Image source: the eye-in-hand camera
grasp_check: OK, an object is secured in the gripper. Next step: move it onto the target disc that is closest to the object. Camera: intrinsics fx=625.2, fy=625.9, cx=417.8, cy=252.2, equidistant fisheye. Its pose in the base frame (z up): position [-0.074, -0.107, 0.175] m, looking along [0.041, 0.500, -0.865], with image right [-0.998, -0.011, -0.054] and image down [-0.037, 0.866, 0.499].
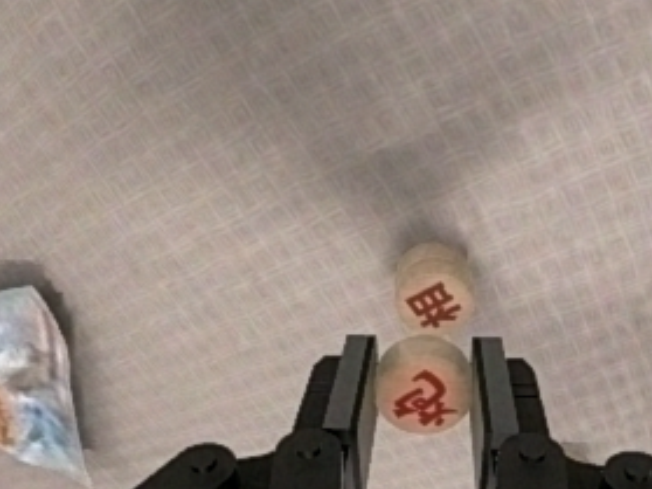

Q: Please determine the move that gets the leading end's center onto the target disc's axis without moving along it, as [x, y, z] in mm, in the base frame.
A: [-1.5, 5.0, 0.0]
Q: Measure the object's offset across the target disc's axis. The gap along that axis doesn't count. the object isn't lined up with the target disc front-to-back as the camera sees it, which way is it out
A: forward, toward the camera
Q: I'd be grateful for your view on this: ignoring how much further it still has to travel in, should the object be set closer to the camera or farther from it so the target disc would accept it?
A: farther
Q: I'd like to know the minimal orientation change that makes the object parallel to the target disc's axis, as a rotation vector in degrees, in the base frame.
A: [-7, 1, 0]
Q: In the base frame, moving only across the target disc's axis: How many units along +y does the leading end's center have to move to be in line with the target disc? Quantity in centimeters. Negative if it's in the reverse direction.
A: 0.5
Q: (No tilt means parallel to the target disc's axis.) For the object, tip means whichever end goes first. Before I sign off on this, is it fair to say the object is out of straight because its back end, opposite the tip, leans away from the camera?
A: No
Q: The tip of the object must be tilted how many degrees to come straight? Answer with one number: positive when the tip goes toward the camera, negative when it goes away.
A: +7.5°
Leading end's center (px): [424, 373]
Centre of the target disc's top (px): [434, 308]
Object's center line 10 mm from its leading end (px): [423, 396]
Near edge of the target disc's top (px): [436, 274]
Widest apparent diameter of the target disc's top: 77 px
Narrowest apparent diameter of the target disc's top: 63 px
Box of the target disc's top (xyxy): [396, 275, 473, 338]
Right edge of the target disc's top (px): [473, 310]
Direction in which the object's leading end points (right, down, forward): [0.03, -0.38, 0.92]
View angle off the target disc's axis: 35.0°
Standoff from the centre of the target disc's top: 3.6 cm
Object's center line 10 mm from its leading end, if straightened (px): [422, 401]
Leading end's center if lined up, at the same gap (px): [429, 388]
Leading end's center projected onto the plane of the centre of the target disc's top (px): [429, 293]
